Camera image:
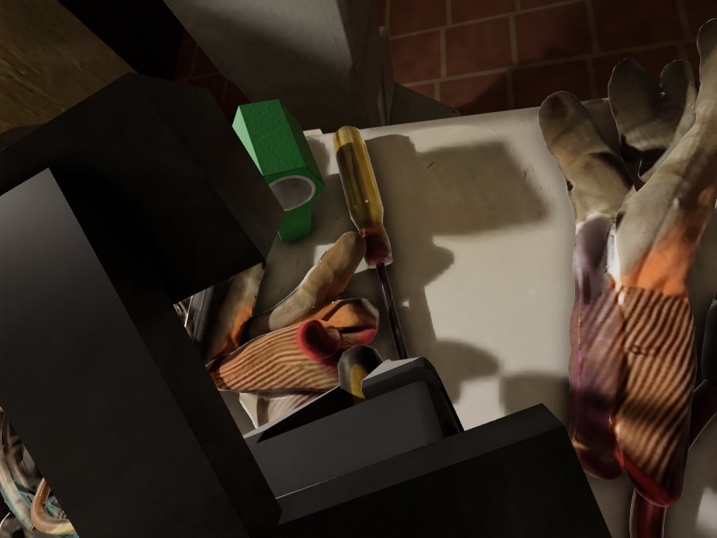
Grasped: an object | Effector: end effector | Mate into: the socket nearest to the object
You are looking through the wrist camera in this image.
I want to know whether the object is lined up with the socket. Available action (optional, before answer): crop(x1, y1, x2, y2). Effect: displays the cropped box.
crop(180, 80, 510, 410)
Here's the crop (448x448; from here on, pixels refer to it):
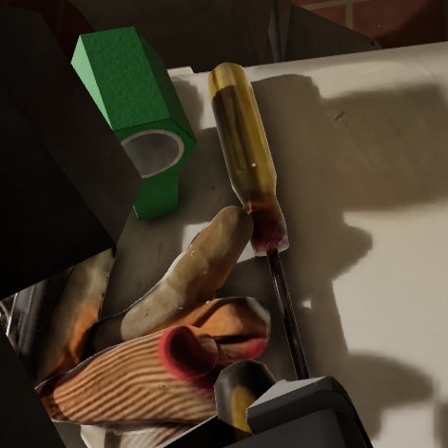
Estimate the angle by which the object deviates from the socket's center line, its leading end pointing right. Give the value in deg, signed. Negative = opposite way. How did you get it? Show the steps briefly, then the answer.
Leading end at (234, 362)
10 mm back along its center line: (244, 387)
If it were straight, that would be at (243, 387)
The difference has a component of 0.4 px right
At about 2.6 px/mm, that's 0.4 / 2.6 = 0.2 mm
Its tail end leans asin(0.2 / 10) = 1° that way, so its leading end points left
Answer: -1
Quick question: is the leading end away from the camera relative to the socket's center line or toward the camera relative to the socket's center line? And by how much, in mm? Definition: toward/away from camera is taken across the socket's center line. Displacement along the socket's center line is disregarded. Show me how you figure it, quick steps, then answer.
Leading end at (234, 362), socket at (148, 155)
Gap along the axis ≈ 99.1 mm
Pushed straight in, it lands at (158, 160)
Its miss has a component of 7.2 px away from the camera
Scale that way ≈ 1.3 px/mm
Offset = 7.2 / 1.3 = 5.5 mm
Answer: Away, 5.5 mm
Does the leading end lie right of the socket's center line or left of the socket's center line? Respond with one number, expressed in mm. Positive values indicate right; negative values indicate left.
+3.6
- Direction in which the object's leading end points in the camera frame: [-0.38, -0.87, 0.30]
